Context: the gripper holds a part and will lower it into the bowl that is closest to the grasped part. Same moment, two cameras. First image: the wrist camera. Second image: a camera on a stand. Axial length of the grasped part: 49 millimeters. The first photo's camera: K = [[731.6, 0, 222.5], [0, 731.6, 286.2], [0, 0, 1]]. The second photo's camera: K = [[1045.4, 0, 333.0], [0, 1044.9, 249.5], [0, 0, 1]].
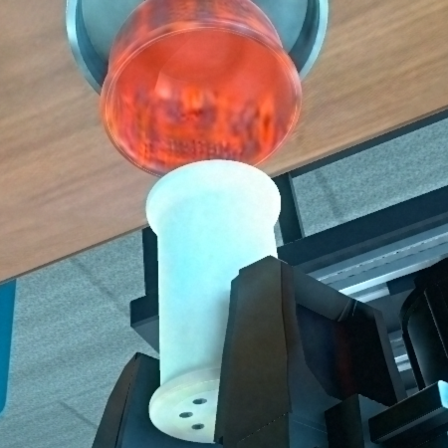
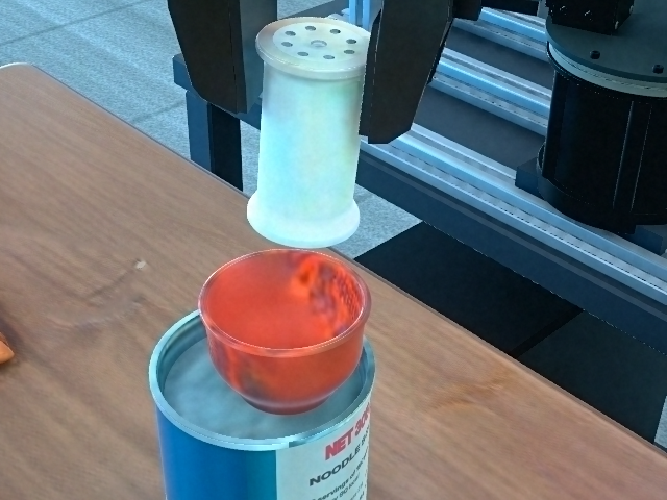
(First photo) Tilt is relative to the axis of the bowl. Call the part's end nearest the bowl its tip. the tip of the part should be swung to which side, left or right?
left
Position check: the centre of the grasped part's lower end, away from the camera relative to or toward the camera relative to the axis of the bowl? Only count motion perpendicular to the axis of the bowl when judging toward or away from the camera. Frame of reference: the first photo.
Away
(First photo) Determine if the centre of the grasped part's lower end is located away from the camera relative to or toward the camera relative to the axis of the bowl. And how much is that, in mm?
5.3 mm away
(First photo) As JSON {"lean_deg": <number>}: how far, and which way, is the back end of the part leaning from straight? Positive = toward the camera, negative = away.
{"lean_deg": -4}
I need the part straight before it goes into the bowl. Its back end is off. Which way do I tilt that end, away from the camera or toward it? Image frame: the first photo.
Toward the camera.
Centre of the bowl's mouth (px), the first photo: (202, 112)
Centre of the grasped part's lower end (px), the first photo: (213, 205)
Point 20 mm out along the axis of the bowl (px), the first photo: (210, 171)
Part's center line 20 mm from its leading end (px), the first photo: (219, 281)
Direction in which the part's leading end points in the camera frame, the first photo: [-0.07, -0.83, 0.55]
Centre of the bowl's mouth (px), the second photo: (285, 296)
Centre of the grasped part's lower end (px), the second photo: (303, 216)
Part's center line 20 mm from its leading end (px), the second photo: (309, 149)
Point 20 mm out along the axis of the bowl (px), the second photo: (284, 236)
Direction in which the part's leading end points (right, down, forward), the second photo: [-0.09, 0.81, 0.58]
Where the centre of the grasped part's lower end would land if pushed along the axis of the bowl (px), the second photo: (303, 293)
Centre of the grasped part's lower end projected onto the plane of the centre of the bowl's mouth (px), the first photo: (203, 130)
